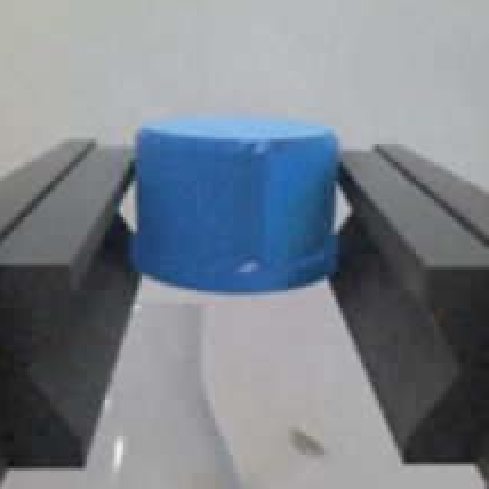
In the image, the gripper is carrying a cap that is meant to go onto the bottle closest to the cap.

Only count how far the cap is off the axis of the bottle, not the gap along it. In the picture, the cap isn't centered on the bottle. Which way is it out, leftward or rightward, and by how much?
Rightward, 17.0 mm
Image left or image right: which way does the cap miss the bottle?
Image right
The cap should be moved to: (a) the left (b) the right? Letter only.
a
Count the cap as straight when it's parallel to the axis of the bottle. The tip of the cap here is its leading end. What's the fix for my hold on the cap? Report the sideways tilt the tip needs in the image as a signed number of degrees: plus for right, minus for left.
-4°
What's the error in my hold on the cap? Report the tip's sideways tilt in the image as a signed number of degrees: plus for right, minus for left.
4°
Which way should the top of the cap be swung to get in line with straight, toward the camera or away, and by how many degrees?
Away from the camera, 19°
